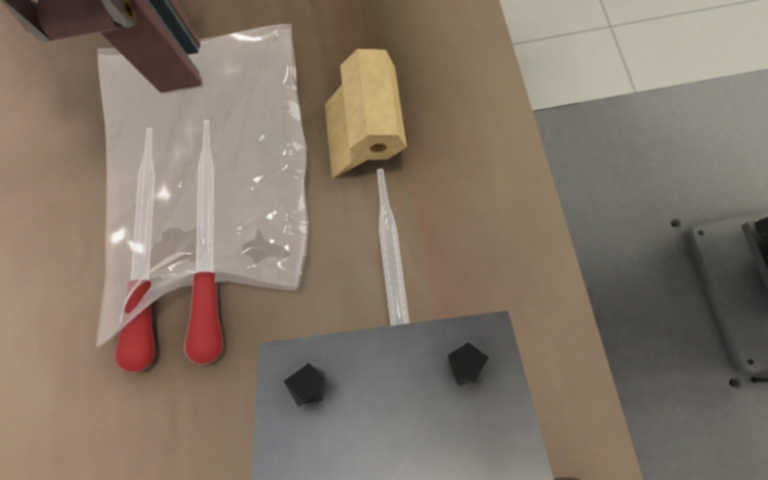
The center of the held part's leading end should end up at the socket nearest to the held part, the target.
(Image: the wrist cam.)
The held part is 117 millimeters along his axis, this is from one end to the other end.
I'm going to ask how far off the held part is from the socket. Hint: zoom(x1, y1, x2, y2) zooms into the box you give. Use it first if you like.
zoom(300, 110, 430, 240)
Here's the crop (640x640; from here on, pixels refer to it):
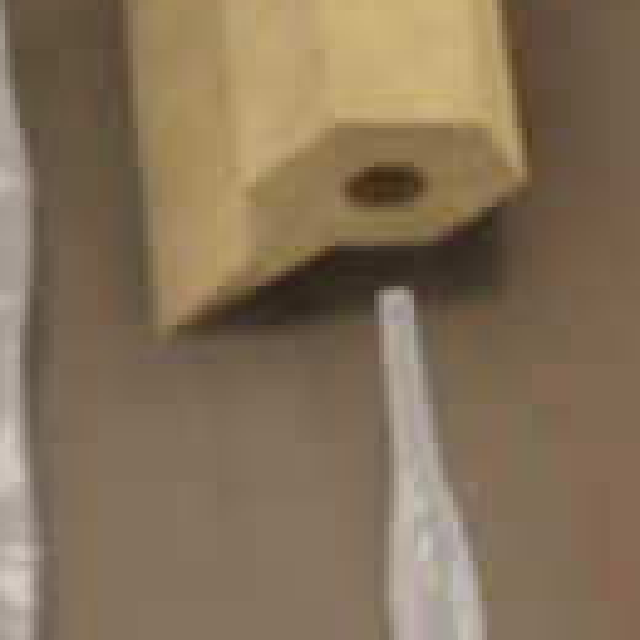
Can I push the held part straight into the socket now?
Yes. It's lined up and straight, so slide it straight in.
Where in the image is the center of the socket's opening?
(386, 187)
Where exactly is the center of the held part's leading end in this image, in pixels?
(394, 296)
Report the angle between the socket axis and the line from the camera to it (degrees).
62
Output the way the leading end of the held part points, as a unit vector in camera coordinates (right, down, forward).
[-0.12, -0.95, 0.28]
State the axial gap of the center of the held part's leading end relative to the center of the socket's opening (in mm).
10.3
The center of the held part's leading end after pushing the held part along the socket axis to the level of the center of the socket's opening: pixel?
(380, 187)
